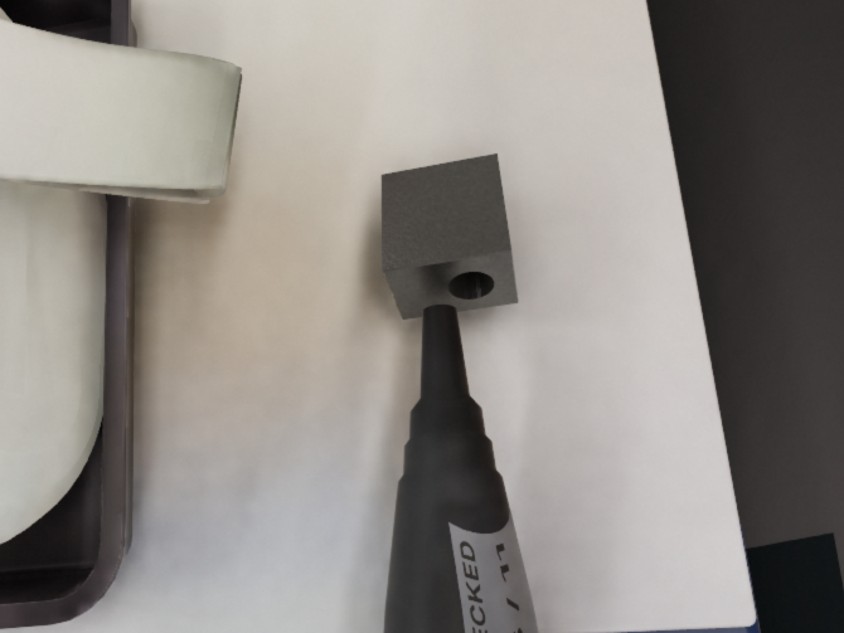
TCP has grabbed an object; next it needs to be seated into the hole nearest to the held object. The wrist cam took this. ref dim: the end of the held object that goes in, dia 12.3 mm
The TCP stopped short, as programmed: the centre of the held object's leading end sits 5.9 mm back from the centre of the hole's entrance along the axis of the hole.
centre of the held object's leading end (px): (439, 310)
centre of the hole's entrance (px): (471, 285)
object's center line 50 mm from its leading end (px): (450, 485)
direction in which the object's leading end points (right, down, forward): [-0.04, -0.94, 0.33]
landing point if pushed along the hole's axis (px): (438, 294)
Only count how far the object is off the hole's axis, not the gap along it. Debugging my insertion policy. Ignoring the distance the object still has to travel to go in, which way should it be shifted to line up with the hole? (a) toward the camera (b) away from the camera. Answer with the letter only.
a
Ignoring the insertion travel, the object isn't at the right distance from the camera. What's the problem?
It's too far from the camera.
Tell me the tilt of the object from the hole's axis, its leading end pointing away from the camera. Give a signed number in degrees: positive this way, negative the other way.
-14
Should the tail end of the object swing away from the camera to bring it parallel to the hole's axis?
no
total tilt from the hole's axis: 14 deg
